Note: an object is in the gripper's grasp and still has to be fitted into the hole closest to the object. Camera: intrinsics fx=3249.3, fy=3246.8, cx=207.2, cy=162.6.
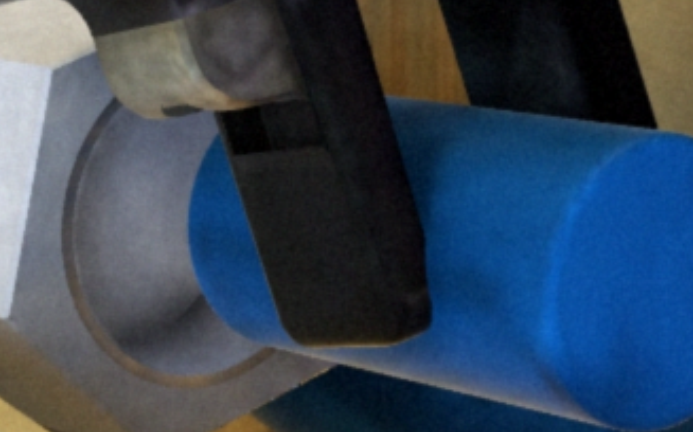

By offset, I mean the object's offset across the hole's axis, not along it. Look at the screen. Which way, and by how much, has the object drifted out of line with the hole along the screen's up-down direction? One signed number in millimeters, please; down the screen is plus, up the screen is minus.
-2.5 mm
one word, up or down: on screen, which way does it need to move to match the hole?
down
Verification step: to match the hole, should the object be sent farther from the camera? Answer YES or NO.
NO
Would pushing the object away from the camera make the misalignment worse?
Yes
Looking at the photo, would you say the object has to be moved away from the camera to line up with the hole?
No
